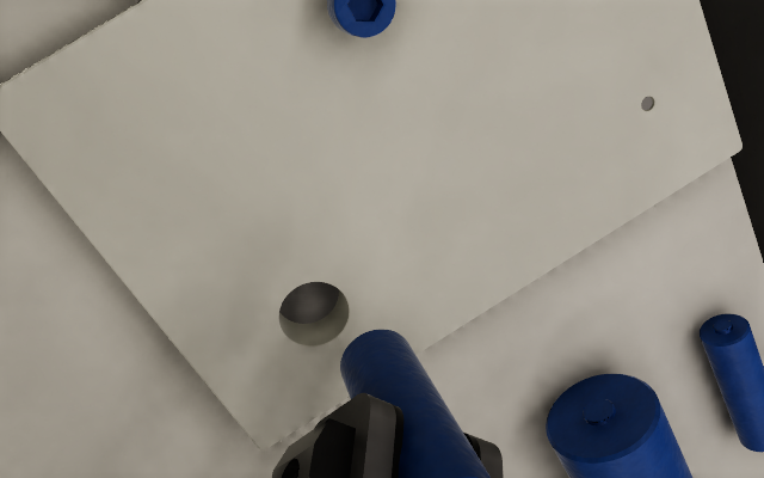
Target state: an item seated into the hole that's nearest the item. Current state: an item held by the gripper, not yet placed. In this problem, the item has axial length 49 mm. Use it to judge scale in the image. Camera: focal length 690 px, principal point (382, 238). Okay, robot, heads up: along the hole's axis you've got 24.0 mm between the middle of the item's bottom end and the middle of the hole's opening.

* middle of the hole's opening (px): (314, 314)
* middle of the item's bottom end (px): (376, 361)
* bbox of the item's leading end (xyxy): [339, 327, 411, 393]
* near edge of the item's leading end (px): (363, 331)
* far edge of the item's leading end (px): (387, 389)
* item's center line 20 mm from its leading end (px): (402, 414)
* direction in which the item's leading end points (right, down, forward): [-0.26, -0.34, 0.91]
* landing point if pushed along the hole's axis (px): (352, 313)
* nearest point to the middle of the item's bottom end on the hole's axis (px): (332, 363)
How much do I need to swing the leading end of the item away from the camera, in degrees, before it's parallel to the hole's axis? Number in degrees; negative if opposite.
1
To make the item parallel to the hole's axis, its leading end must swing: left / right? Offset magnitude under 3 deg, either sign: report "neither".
neither
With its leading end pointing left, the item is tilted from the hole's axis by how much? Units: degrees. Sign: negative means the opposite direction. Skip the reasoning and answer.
0
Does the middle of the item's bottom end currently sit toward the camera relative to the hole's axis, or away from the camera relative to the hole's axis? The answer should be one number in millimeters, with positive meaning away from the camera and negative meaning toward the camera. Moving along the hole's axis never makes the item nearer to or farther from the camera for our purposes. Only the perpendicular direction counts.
3.8
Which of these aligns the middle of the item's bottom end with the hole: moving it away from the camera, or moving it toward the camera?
toward
